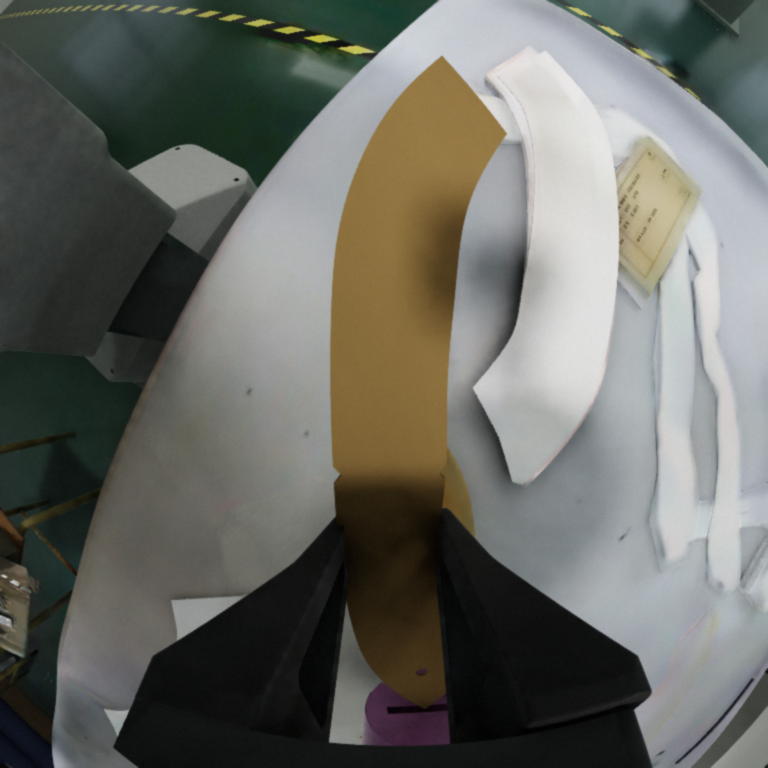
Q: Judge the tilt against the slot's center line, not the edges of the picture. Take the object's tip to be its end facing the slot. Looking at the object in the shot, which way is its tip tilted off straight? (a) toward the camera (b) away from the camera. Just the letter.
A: b
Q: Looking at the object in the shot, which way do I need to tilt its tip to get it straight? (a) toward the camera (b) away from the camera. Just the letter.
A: a
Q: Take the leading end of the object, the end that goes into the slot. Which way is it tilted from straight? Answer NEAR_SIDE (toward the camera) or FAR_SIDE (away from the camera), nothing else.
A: FAR_SIDE
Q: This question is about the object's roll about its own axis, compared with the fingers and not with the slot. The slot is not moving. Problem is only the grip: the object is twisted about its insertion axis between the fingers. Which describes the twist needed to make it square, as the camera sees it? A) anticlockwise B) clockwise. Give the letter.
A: B
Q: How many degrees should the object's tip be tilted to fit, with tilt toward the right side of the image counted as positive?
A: -2°
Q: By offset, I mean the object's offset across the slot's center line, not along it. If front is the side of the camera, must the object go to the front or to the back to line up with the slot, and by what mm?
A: To the back, 3 mm.
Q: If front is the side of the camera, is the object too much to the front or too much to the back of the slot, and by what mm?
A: Too much to the front, 3 mm.
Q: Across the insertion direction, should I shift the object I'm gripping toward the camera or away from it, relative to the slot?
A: I should shift it away from the camera.
